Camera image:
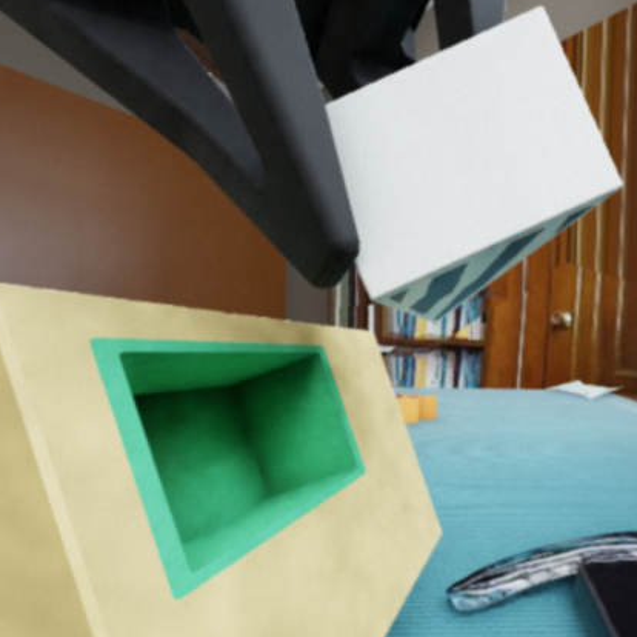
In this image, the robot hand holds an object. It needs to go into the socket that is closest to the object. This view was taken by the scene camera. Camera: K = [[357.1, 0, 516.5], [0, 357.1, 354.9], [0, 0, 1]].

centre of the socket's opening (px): [275, 428]
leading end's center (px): [381, 250]
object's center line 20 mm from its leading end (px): [471, 209]
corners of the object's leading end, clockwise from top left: [286, 119], [388, 221], [435, 324], [370, 302]
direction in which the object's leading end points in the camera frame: [-0.91, 0.41, 0.01]
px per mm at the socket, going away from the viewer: 4.2
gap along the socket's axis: 27 mm
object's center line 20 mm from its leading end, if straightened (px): [474, 215]
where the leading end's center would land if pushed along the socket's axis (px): [261, 296]
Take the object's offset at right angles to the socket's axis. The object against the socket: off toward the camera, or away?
away
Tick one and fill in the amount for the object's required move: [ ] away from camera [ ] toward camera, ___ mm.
Toward camera, 14 mm
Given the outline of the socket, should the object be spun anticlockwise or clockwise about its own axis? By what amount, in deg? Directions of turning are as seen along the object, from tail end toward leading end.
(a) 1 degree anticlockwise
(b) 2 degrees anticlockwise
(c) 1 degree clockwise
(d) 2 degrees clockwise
d
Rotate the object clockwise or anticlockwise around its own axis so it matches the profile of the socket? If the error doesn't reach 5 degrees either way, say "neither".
neither
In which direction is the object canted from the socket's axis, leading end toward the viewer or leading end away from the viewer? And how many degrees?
4 degrees toward
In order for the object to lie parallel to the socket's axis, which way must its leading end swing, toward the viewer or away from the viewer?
away
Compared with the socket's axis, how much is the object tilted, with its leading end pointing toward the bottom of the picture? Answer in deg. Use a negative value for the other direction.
4
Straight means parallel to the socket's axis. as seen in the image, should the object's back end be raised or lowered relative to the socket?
it should be lowered.
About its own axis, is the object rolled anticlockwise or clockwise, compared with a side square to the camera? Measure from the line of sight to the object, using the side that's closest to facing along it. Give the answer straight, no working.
clockwise
